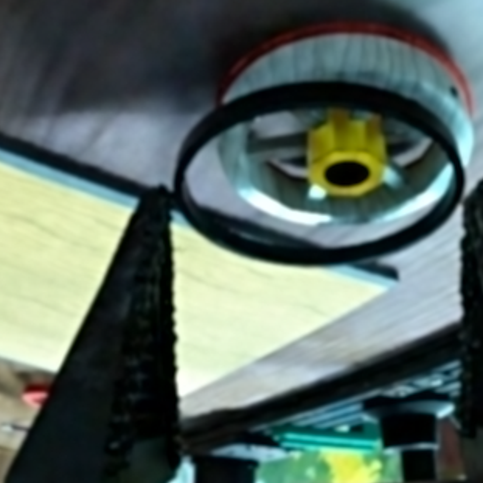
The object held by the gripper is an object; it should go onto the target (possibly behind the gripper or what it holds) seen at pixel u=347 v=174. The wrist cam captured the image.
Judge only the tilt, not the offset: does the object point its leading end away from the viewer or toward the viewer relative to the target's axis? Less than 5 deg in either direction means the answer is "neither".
neither

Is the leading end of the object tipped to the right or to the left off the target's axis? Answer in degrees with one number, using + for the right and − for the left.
-1

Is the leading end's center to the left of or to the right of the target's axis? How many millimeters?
left, 7 mm

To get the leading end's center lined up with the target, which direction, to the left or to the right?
right

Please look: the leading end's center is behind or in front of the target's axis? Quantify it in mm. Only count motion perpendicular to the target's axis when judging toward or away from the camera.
behind, 1 mm
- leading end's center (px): [319, 182]
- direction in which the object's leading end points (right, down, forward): [-0.05, -0.81, 0.59]
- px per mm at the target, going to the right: 4.0
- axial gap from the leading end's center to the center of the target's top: 2 mm
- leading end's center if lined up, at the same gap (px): [347, 179]
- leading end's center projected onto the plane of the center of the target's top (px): [319, 177]
